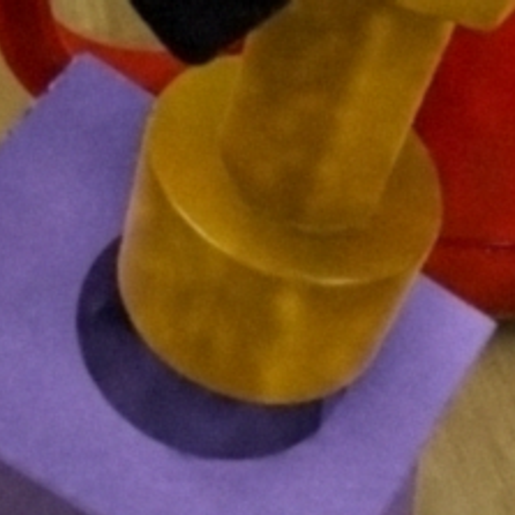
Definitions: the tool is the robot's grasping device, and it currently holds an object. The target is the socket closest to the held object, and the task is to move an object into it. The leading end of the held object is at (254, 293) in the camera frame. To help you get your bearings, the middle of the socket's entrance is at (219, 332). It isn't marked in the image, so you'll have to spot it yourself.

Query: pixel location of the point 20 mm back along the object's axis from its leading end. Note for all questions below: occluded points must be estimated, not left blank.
(301, 160)

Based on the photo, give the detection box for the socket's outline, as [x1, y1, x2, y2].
[76, 212, 353, 459]

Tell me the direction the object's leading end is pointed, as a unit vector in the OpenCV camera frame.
[-0.33, 0.45, 0.83]

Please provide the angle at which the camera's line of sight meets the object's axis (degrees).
41

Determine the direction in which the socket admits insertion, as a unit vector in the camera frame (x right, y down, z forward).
[-0.31, 0.31, 0.90]

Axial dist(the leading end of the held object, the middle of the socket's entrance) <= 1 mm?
No

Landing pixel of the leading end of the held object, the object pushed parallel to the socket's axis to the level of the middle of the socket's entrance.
(243, 322)

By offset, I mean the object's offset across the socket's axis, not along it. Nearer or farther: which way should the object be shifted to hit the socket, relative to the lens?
Nearer

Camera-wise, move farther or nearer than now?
Nearer

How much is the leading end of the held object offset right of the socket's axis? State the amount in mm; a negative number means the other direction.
2.1

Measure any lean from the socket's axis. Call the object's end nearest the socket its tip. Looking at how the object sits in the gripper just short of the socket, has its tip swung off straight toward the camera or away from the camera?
Its tip has swung 9° toward the camera.

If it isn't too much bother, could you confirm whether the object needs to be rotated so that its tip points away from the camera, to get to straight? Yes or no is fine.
Yes
